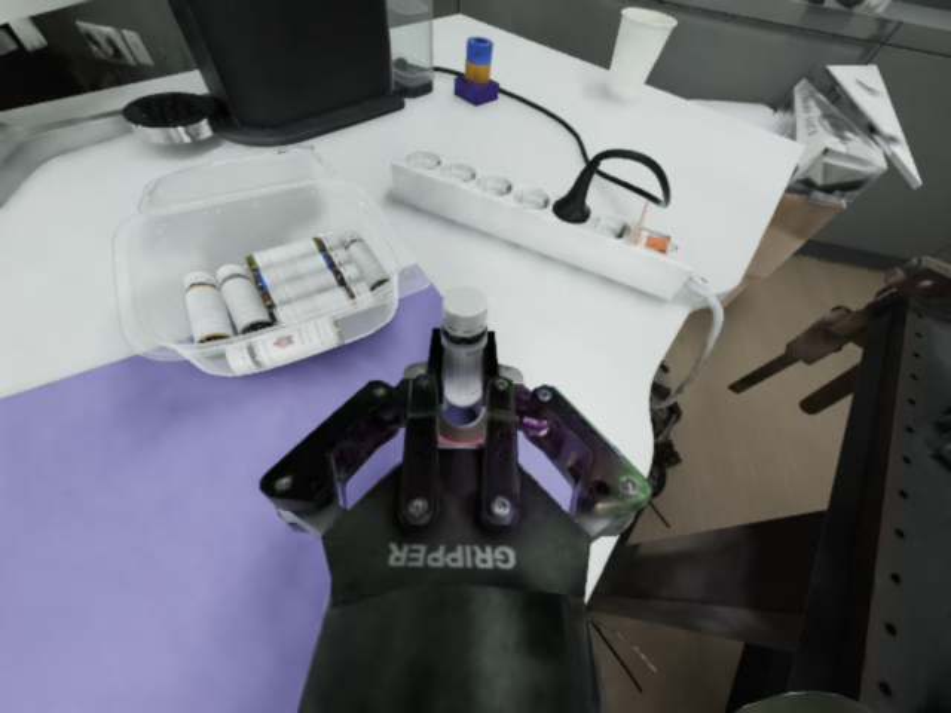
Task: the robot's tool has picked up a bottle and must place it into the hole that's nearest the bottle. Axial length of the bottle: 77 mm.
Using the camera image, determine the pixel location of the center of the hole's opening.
(462, 406)

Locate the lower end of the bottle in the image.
(462, 394)

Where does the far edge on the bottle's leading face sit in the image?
(465, 379)

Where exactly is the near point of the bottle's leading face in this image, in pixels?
(459, 409)

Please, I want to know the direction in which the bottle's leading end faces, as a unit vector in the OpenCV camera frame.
[-0.04, 0.64, 0.76]

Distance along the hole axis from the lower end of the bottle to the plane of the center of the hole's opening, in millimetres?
19.0 mm

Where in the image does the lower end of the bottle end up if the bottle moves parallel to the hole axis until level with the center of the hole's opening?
(460, 406)

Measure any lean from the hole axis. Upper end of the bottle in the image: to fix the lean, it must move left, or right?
right

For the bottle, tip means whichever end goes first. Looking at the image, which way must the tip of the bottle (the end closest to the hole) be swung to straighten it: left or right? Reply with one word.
left

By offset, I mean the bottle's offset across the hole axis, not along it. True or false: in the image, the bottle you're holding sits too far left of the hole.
True

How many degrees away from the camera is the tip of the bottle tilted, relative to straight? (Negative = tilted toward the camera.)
-6°

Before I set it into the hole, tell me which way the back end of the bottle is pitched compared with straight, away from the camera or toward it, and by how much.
Away from the camera by 6°
